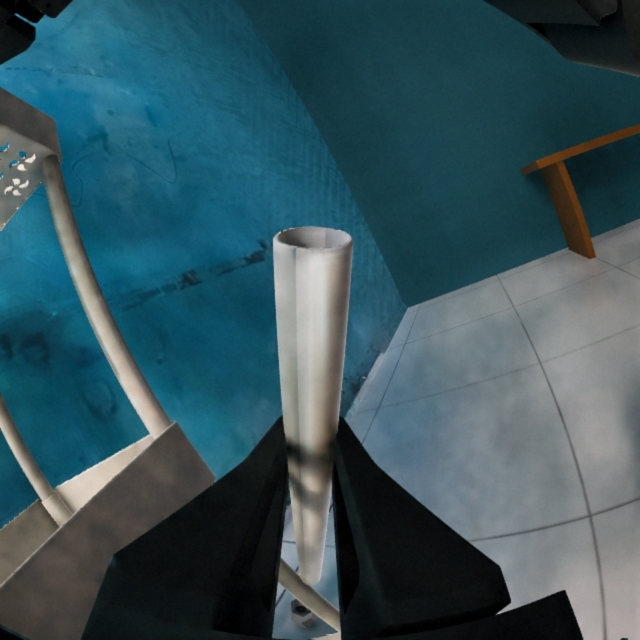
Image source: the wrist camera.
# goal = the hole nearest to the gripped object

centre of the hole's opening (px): (301, 606)
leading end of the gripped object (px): (310, 576)
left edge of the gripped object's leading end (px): (300, 575)
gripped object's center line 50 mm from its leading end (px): (310, 560)
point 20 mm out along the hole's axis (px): (302, 602)
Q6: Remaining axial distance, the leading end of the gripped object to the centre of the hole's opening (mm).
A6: Unclear when looking along the axis: roughly 131 to 173 mm. A side view would settle it.
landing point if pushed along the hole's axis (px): (301, 613)
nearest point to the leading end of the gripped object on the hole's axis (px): (310, 566)
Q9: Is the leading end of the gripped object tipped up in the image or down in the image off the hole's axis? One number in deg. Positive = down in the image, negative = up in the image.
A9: -6.0
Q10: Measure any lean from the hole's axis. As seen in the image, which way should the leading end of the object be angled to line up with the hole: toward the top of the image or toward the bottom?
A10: bottom
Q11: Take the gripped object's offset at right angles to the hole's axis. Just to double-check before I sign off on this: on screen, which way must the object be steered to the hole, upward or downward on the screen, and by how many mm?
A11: Upward, 9.0 mm
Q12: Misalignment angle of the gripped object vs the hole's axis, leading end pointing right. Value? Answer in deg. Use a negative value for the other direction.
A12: 3.7
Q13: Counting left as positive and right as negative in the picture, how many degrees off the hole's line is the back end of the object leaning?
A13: 3.7°
